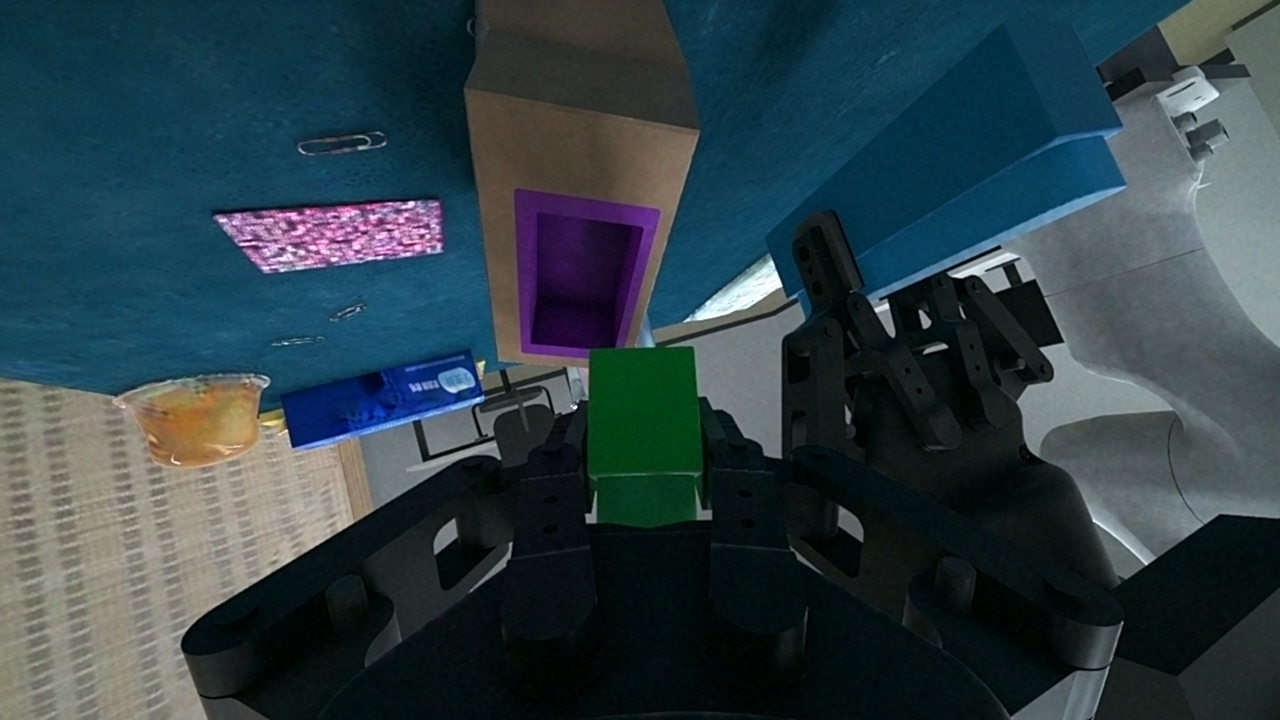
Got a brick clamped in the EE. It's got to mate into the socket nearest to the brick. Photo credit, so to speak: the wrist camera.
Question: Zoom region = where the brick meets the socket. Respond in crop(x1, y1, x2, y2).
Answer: crop(350, 40, 940, 630)
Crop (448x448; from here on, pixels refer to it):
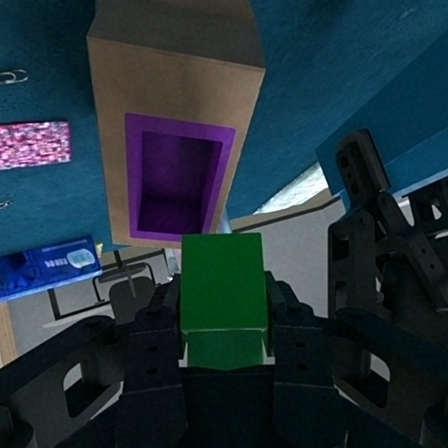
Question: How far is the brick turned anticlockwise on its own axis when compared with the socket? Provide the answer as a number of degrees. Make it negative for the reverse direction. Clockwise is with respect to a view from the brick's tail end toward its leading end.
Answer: 12
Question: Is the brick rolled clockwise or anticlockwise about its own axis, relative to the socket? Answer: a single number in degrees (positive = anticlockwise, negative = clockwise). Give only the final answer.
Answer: 12
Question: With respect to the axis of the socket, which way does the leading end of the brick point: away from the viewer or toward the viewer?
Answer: toward
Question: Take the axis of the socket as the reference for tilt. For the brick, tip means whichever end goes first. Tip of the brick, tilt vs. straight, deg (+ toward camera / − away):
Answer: 16°
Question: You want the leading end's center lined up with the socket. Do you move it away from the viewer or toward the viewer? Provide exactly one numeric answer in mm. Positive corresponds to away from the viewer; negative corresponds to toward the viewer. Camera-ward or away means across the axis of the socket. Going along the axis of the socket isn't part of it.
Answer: -12
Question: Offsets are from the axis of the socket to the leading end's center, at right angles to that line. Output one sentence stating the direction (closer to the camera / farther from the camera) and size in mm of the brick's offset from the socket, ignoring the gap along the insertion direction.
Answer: The brick is 12 mm farther from the camera.
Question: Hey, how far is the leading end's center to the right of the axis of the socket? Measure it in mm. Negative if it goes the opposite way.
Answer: 23
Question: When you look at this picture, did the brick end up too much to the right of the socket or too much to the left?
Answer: right
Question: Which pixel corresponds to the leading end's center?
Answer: (221, 256)
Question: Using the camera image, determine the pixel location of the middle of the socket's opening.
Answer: (173, 192)
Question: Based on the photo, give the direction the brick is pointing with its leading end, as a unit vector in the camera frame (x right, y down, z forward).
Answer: [-0.03, -0.94, 0.33]
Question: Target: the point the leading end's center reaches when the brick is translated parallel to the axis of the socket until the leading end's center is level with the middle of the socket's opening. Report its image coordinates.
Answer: (220, 209)
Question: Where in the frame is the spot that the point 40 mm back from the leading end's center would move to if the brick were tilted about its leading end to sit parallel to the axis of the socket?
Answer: (224, 340)
